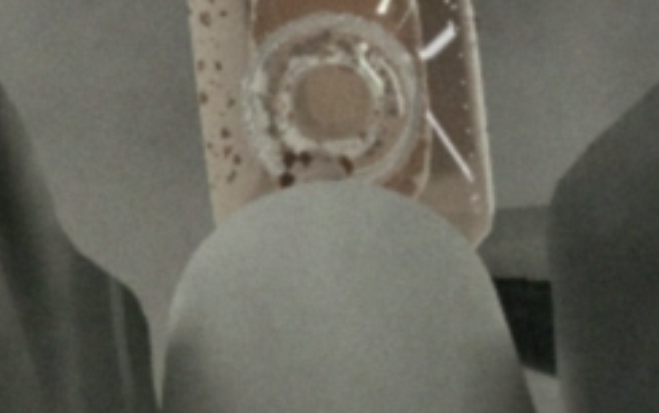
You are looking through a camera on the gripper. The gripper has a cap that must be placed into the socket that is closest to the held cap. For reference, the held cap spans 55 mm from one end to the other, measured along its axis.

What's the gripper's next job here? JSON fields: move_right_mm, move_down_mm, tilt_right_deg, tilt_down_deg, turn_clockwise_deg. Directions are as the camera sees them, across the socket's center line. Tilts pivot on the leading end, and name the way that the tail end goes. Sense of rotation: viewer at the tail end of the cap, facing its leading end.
{"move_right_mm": -0.5, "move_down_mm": -1.7, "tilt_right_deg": -6, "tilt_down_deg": -9, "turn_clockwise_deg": 0}
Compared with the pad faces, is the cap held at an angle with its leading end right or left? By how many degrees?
left, 1.4 degrees
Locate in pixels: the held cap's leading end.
(314, 178)
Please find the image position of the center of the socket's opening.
(327, 111)
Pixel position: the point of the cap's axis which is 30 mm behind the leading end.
(338, 392)
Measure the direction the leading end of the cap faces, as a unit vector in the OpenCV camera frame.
[0.04, -0.19, 0.98]
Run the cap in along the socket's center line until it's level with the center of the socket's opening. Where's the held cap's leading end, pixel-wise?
(334, 138)
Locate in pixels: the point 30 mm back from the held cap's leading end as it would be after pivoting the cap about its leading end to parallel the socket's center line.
(259, 281)
